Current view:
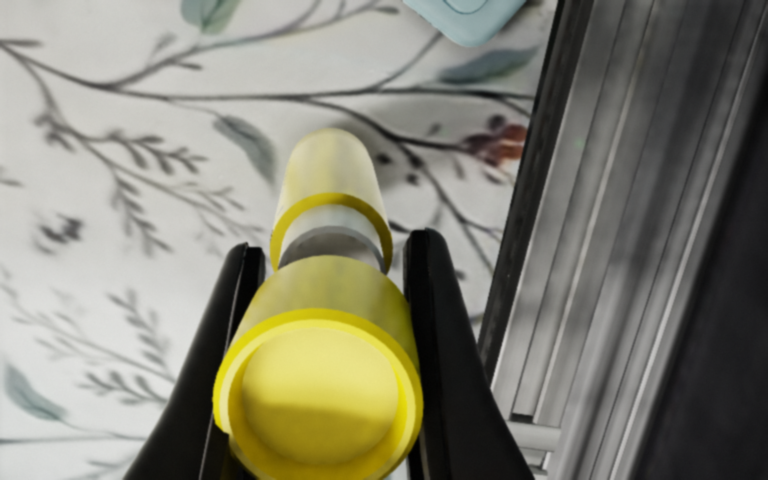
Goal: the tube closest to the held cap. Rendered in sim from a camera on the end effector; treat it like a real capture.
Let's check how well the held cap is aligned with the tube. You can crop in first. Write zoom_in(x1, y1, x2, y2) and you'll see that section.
zoom_in(180, 170, 470, 460)
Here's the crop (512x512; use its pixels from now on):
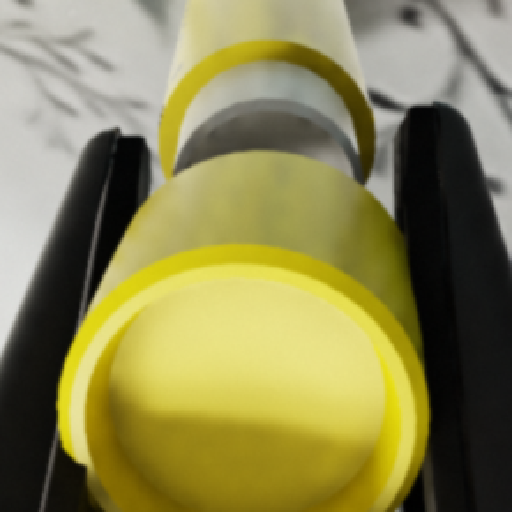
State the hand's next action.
Swing the held cap's rear end 4° right and 2° away from the camera, pivoting on its leading end. Then slide it straight on.
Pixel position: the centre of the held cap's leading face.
(264, 296)
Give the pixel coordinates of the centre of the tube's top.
(268, 193)
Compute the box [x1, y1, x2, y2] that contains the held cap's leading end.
[111, 151, 416, 433]
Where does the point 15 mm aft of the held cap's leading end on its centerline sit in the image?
(250, 376)
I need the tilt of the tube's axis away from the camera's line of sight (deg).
21
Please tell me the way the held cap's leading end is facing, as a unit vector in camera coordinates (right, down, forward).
[0.00, -0.27, 0.96]
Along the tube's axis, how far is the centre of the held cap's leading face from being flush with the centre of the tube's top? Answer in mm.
24.4 mm
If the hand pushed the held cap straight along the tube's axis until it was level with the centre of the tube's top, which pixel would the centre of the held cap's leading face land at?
(263, 193)
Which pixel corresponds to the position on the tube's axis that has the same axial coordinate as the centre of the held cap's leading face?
(270, 296)
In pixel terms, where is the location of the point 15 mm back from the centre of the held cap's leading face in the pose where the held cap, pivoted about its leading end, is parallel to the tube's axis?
(264, 383)
